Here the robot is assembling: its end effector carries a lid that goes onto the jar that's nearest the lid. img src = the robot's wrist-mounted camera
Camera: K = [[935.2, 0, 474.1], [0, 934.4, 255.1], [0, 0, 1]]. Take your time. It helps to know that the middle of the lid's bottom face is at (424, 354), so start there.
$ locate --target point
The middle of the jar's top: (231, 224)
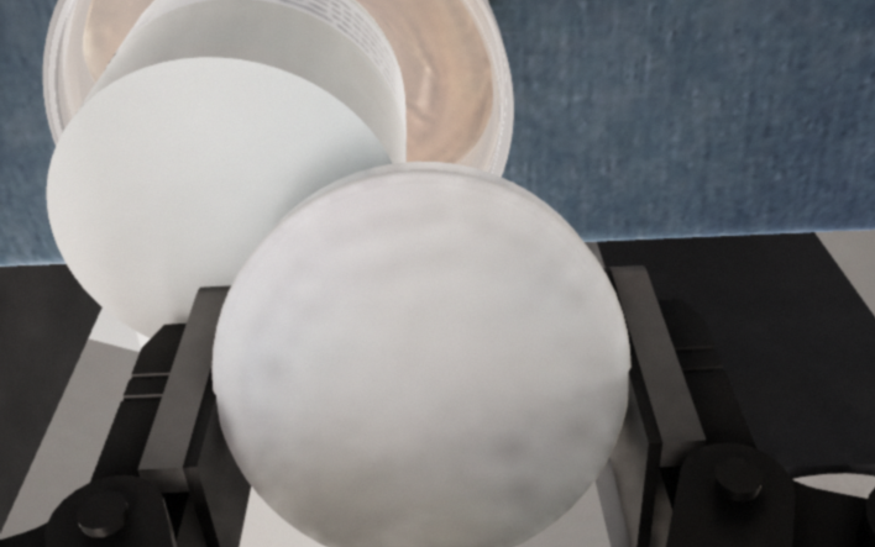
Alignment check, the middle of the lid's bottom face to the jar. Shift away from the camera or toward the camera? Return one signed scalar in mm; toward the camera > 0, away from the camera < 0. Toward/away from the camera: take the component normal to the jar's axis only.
8

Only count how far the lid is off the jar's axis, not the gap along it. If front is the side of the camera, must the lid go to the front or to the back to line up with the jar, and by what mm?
To the front, 8 mm.

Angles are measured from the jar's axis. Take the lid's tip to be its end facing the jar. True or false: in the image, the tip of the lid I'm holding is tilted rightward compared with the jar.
True

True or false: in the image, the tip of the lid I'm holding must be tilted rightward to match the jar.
False

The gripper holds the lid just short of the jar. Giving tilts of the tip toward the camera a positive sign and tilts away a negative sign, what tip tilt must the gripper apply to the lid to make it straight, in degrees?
+20°
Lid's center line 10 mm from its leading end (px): (423, 380)
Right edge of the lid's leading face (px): (614, 377)
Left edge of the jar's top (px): (44, 203)
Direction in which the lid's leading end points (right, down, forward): [-0.04, -0.21, 0.98]
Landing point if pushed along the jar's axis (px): (422, 294)
